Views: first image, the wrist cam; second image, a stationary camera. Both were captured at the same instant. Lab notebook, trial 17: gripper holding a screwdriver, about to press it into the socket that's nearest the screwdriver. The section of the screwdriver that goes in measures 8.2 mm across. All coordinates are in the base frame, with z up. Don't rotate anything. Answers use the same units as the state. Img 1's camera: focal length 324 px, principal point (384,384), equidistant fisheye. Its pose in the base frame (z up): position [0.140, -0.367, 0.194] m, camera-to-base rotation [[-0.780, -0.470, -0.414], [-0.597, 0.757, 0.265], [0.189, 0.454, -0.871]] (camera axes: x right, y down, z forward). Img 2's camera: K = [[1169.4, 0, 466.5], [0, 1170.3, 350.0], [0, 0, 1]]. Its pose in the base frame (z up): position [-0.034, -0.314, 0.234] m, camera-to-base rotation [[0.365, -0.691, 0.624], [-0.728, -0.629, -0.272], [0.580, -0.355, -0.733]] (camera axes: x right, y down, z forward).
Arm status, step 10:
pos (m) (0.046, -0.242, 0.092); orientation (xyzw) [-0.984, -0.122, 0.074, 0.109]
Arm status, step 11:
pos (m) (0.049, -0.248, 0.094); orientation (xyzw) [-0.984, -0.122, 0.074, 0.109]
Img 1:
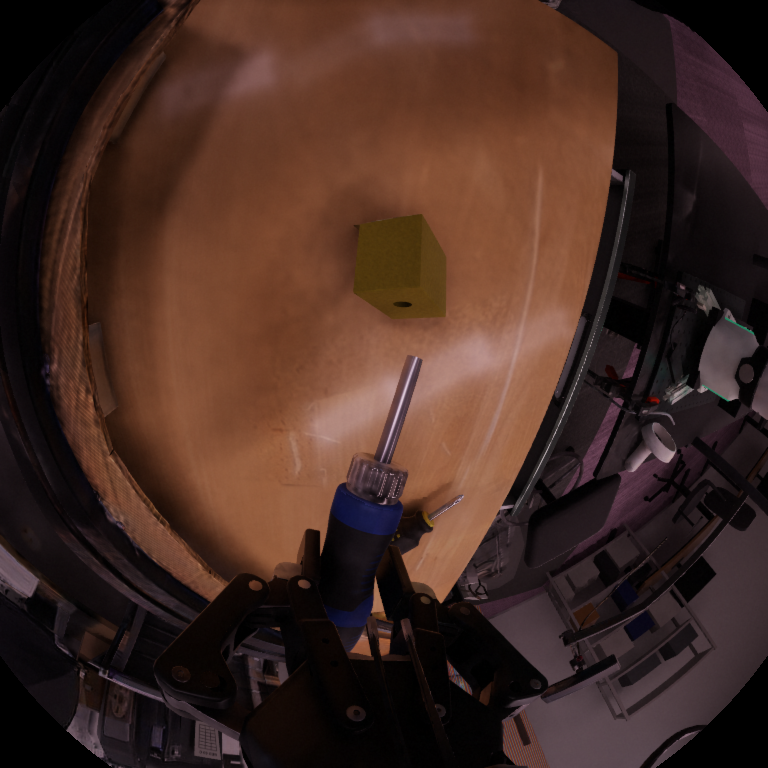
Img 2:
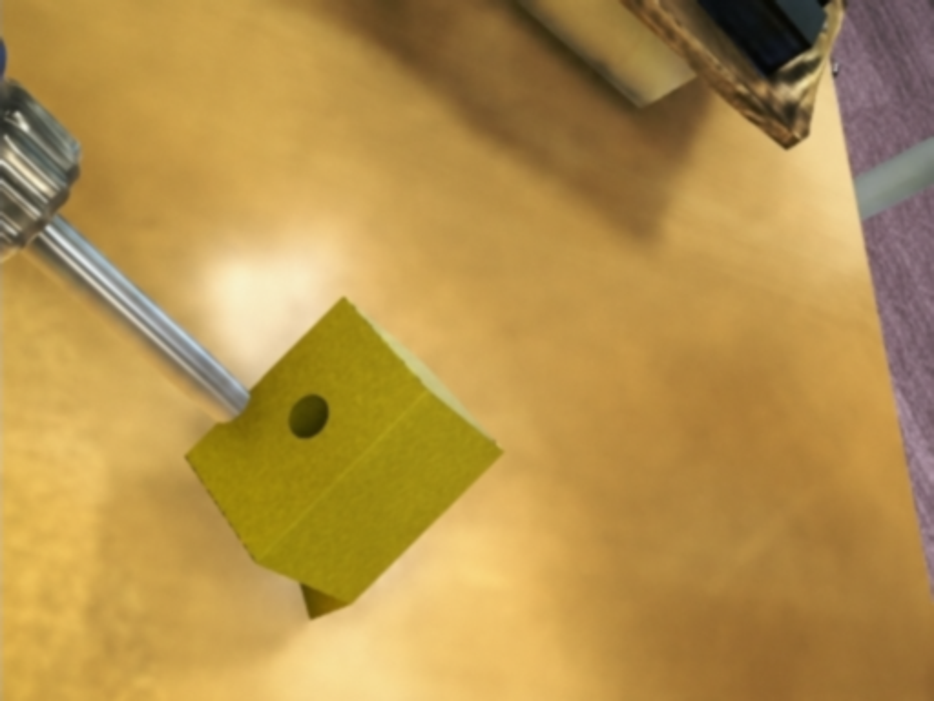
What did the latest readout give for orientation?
[-0.984, -0.122, 0.074, 0.109]
